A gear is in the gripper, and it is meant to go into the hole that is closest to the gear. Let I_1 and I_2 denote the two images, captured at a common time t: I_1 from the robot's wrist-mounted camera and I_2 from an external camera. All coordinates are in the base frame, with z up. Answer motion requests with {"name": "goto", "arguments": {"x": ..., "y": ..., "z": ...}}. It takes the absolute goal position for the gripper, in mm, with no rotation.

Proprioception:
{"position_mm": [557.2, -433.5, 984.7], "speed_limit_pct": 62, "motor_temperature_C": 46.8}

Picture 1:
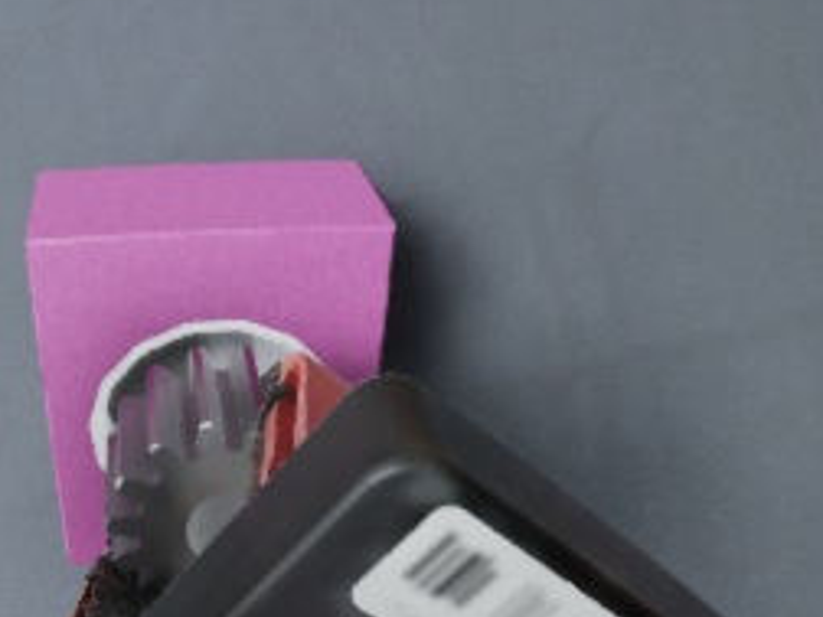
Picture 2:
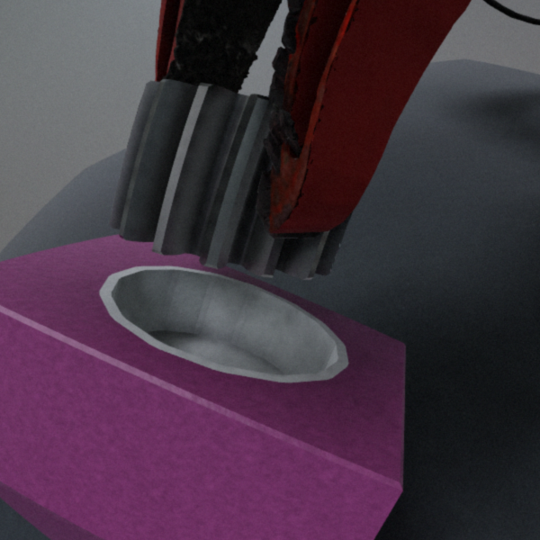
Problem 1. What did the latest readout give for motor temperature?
46.8 C
